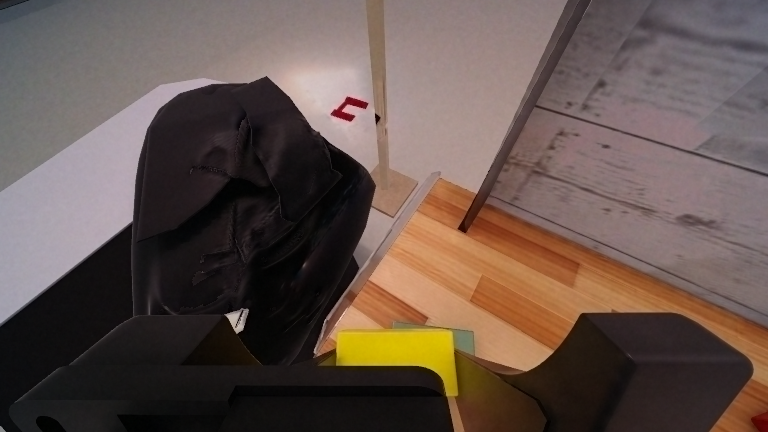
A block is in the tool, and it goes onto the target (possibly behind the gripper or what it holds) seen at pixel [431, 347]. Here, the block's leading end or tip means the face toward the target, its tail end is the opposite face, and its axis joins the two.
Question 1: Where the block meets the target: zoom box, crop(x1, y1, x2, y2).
crop(230, 122, 540, 432)
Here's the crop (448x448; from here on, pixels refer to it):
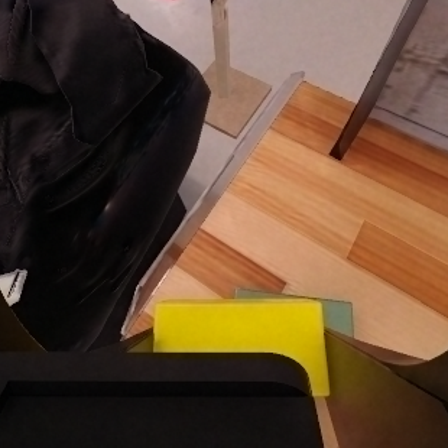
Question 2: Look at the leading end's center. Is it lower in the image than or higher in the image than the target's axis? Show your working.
Leading end at (237, 336), target at (291, 326)
Gap along the axis ≈ 33.8 mm
Pushed straight on, it lands at (238, 340)
Its miss has a component of 14.4 px down in the image
Scale that way ≈ 2.29 px/mm
Offset = 14.4 / 2.29 = 6.3 mm
So: Lower
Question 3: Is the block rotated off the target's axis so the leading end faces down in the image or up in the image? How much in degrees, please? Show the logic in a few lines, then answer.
Leading end at (237, 336)
20 mm back along its center line: (238, 344)
If it were straight, that would be at (237, 333)
The difference has a component of 10.6 px down in the image
At about 3.1 px/mm, that's 10.6 / 3.1 = 3.4 mm
Its tail end leans asin(3.4 / 20) = 10° that way, so its leading end points up in the image
So: 10° up
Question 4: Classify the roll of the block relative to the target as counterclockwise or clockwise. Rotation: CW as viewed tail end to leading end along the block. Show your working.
Across its leading end, its midline runs from (165, 336) to (310, 336)
Matched to the target, that would run from (166, 327) to (310, 346)
So it's rolled about 7° counterclockwise
So: Counterclockwise
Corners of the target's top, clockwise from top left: (233, 286), (353, 301), (356, 370), (227, 352)
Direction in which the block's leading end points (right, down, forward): [0.02, 0.37, 0.93]
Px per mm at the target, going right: 2.0
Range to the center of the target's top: 21.1 cm
